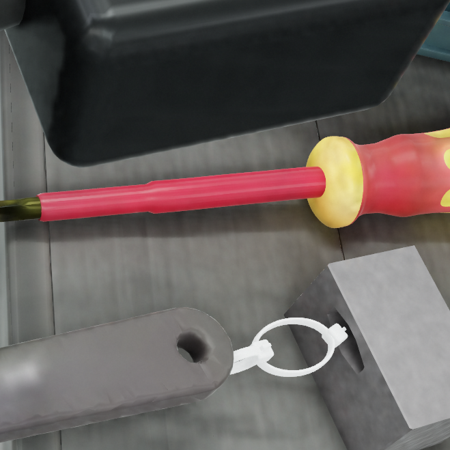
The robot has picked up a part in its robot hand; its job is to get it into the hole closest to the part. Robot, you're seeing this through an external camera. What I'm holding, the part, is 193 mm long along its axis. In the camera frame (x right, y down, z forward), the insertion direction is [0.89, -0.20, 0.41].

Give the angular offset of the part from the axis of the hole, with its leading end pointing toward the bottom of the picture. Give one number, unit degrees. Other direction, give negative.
0
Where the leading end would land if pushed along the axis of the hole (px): [346, 333]
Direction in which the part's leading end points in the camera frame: [0.88, -0.19, 0.44]
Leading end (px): [345, 333]
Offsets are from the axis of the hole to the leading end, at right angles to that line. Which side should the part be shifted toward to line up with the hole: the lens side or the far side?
the far side
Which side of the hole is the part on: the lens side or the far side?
the lens side
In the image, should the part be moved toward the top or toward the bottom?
Bottom
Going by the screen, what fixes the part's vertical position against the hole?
Bring it lower
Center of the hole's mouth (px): [345, 340]
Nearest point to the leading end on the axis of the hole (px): [345, 340]
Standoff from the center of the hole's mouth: 0.1 mm
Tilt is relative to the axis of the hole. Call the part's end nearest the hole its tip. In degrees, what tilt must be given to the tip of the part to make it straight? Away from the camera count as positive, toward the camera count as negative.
-2°
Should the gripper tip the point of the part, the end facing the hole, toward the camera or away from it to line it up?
Toward the camera
